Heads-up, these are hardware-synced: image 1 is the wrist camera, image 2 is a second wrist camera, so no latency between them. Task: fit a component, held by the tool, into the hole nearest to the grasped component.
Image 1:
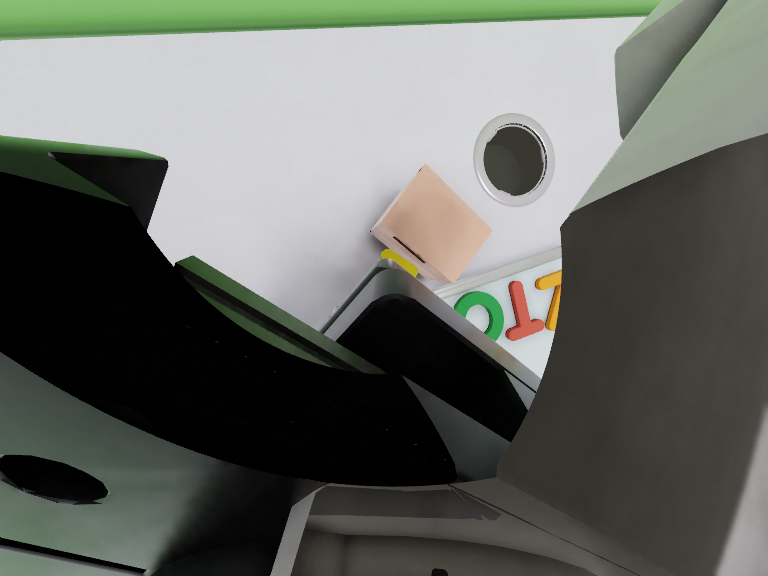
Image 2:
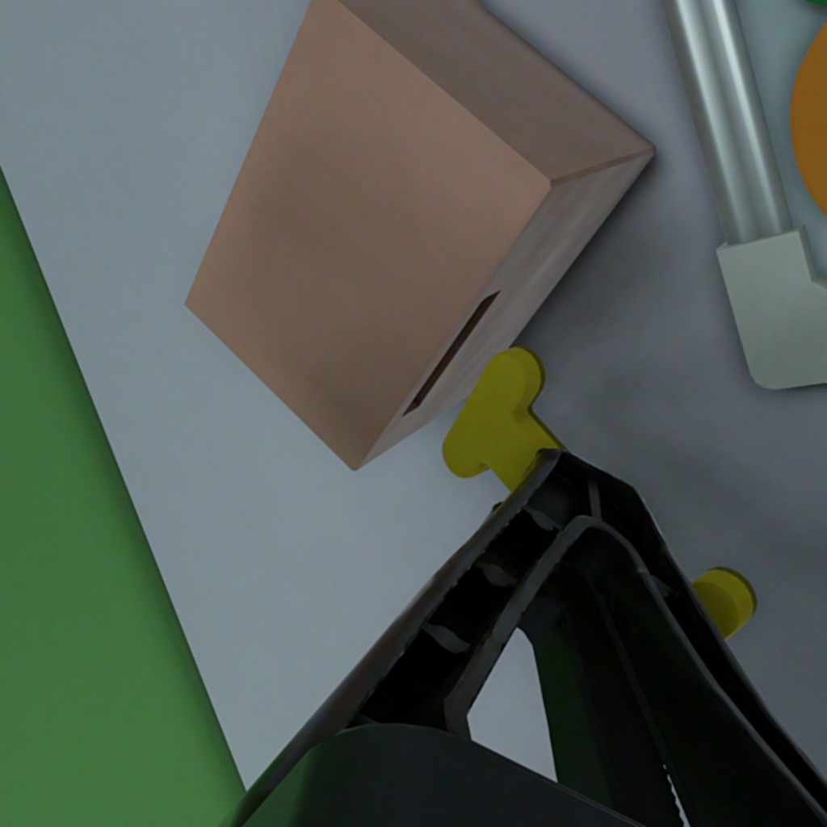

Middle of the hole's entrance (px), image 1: (409, 250)
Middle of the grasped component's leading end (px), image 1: (403, 258)
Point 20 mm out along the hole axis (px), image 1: (388, 278)
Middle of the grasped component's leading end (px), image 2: (472, 395)
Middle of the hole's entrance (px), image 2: (448, 356)
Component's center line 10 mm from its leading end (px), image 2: (519, 448)
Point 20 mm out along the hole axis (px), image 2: (554, 454)
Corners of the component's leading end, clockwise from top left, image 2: (495, 345), (516, 338), (453, 439), (433, 447)
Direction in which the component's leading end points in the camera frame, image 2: [-0.60, -0.71, 0.36]
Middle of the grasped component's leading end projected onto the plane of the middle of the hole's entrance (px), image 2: (439, 364)
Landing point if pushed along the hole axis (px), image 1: (409, 249)

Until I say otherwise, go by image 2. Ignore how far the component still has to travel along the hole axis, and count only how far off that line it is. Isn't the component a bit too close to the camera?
Yes

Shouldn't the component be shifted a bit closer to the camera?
No

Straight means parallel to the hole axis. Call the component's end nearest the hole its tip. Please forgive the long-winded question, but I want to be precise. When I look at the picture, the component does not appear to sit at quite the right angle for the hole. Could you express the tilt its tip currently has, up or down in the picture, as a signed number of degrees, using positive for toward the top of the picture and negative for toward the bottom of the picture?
+5°

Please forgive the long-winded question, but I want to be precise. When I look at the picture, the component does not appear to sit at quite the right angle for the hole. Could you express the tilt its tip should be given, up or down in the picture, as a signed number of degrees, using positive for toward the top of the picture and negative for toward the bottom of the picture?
-5°

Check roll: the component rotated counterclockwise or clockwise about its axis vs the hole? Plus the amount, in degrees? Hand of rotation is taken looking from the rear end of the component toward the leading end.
7° counterclockwise

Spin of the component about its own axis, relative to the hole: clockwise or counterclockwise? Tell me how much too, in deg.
7° counterclockwise

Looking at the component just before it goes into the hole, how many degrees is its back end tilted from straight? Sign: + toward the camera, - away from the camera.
+10°

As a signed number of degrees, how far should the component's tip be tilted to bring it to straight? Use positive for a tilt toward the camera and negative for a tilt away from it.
+10°

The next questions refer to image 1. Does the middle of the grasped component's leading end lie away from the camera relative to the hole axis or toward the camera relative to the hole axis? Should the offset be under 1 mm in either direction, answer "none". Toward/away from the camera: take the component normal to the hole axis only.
Toward

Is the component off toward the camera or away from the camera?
toward the camera

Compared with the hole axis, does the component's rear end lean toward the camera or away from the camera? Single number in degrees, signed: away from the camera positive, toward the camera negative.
-11

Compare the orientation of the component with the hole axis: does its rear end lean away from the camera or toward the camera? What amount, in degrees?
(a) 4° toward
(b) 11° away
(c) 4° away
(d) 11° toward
d
